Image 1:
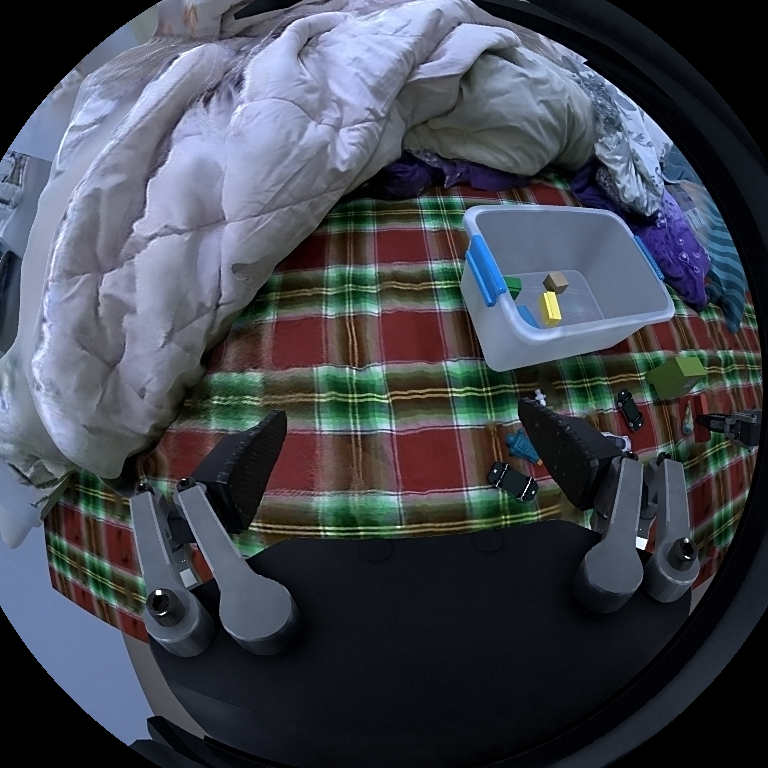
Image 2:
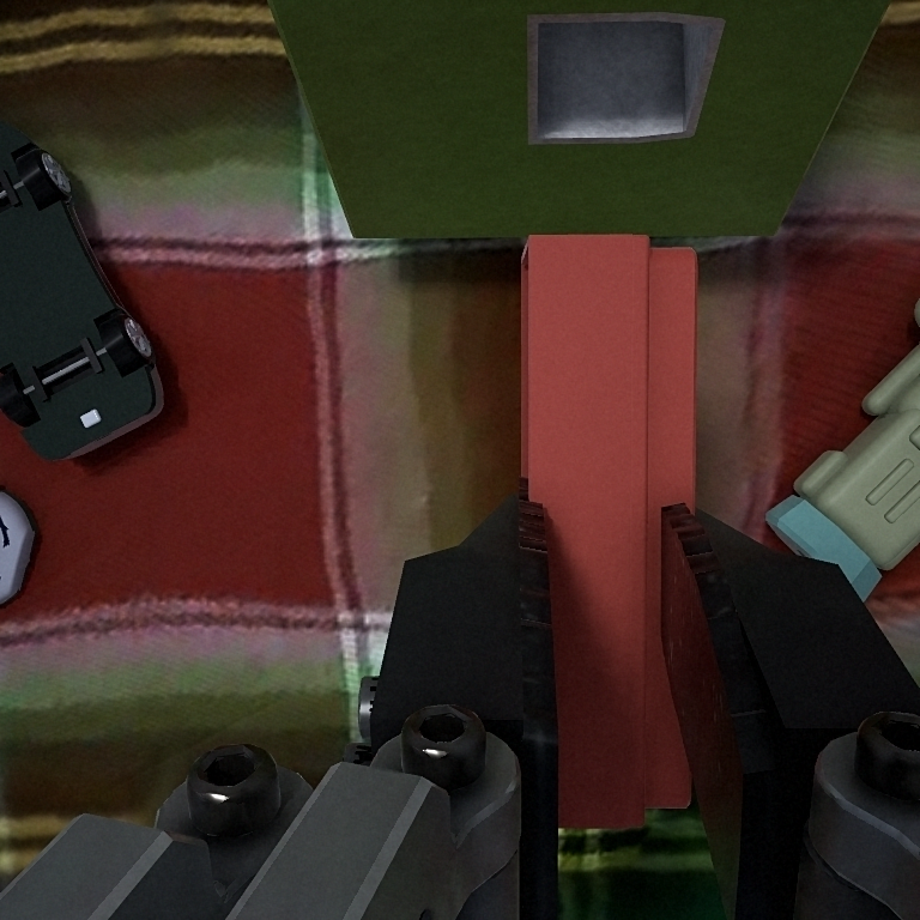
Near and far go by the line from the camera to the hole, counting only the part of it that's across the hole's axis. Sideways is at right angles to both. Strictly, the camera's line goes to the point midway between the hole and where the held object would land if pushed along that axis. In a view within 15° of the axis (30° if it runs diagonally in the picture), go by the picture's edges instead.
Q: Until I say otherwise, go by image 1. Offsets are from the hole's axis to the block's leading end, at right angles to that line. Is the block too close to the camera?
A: Yes.
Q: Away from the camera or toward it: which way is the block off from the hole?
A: toward
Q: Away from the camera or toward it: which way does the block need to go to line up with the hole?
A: away
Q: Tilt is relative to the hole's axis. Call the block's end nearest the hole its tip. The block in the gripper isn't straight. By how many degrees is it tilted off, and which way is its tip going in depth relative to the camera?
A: 10.3°, tip toward the camera
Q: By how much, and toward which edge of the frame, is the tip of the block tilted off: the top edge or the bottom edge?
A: 16.2° toward the top edge
